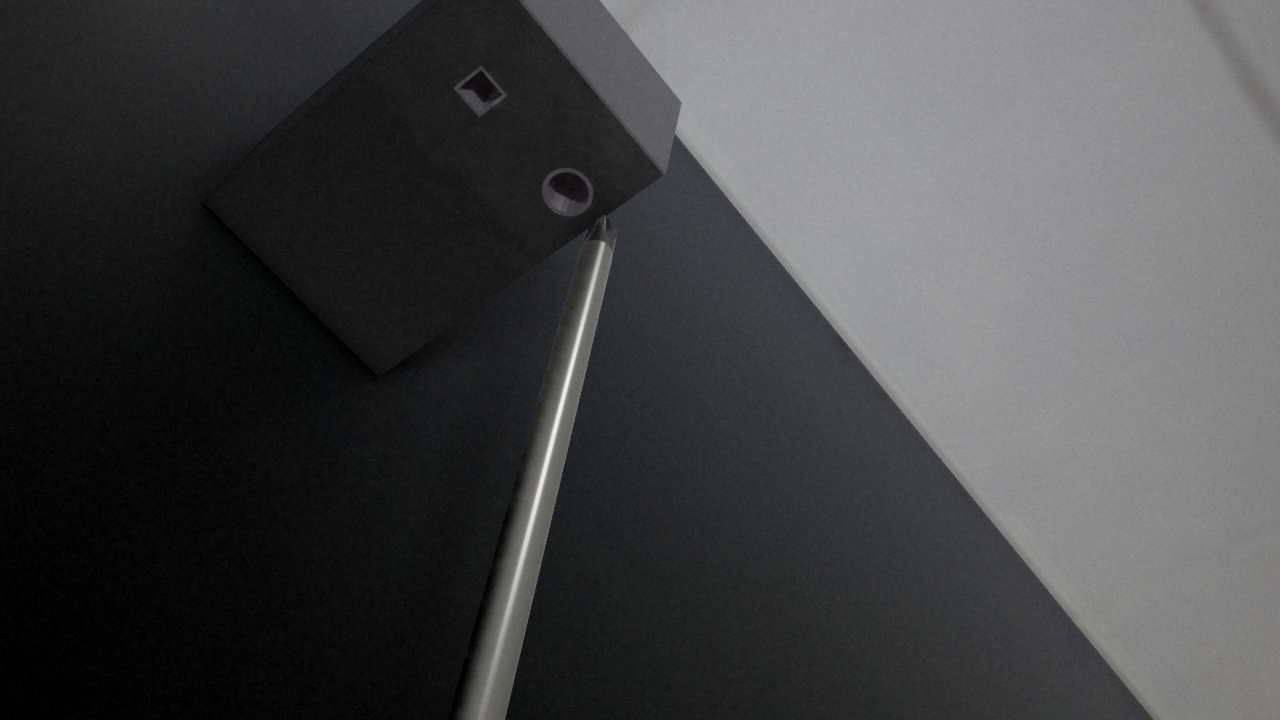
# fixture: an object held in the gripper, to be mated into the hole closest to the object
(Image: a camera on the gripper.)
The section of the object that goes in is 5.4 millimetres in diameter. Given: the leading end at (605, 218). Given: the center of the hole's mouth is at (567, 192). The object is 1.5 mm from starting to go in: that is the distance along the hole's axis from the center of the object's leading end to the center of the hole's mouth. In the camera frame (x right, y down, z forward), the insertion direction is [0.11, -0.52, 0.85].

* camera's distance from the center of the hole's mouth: 22.0 cm
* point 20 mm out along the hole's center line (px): (547, 244)
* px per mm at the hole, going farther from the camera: 5.4
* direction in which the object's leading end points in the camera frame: [0.09, -0.54, 0.84]
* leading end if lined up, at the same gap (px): (566, 195)
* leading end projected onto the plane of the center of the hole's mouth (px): (606, 214)
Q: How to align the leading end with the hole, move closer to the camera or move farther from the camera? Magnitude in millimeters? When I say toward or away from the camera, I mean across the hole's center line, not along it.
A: closer, 1.6 mm
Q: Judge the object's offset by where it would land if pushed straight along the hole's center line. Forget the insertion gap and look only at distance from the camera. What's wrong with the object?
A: Too far from the camera.
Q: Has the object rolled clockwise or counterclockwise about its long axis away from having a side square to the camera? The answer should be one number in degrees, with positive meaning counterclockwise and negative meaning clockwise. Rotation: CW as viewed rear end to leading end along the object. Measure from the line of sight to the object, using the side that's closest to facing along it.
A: -28.8
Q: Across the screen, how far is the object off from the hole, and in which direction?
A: 7.4 mm to the right
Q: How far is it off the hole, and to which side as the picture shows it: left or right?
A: 7.4 mm to the right
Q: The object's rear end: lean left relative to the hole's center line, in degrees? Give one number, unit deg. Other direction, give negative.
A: -1.1
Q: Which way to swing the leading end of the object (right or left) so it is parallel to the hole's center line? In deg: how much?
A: right, 1.1°
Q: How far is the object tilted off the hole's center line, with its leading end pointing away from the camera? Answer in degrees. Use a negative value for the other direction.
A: -1.0
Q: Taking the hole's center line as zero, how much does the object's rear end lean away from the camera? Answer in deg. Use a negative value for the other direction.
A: +1.0
